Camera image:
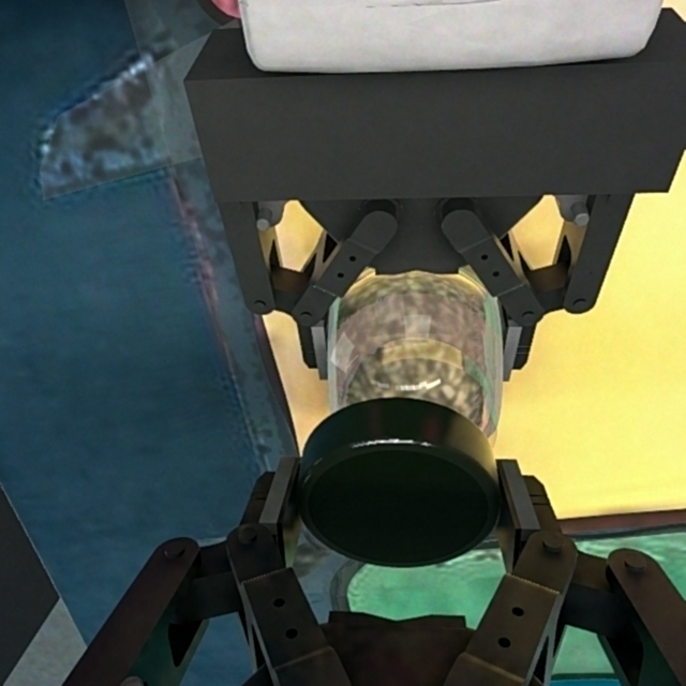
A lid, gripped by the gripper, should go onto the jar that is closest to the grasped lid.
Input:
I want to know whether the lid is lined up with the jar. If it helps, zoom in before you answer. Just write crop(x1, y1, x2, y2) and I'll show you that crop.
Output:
crop(290, 370, 580, 660)
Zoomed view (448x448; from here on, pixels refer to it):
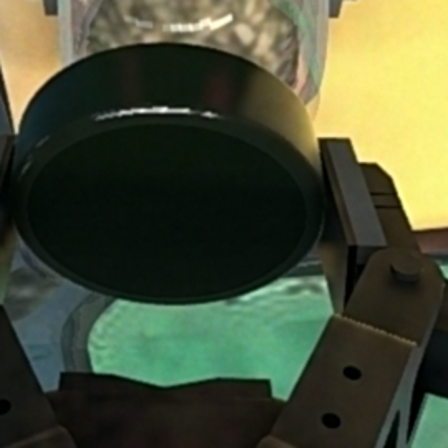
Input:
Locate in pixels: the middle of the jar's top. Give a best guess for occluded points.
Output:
(192, 69)
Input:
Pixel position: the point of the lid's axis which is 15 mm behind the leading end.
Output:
(164, 205)
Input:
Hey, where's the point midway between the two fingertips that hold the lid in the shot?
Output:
(165, 173)
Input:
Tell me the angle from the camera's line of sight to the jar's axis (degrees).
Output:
31 degrees
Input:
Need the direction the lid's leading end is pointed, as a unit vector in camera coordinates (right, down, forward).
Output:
[0.08, -0.60, 0.80]
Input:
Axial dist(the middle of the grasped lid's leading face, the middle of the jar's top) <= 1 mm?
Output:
No
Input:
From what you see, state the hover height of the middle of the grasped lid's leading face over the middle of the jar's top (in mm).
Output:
33.6 mm
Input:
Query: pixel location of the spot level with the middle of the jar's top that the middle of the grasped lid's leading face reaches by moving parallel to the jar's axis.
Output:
(165, 70)
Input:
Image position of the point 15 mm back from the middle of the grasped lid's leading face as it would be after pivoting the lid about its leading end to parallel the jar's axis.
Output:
(164, 193)
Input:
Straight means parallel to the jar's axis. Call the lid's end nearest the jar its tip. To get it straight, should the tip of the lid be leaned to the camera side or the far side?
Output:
Lean it 13° to the far side.
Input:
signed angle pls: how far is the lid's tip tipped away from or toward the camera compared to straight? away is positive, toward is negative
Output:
-13°
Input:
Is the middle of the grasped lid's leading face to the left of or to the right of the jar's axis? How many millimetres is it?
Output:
Left, 6.9 mm
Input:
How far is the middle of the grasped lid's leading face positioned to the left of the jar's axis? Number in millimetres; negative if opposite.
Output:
6.9
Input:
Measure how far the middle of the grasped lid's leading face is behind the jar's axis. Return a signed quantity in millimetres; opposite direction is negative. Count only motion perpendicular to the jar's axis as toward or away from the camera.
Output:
0.3
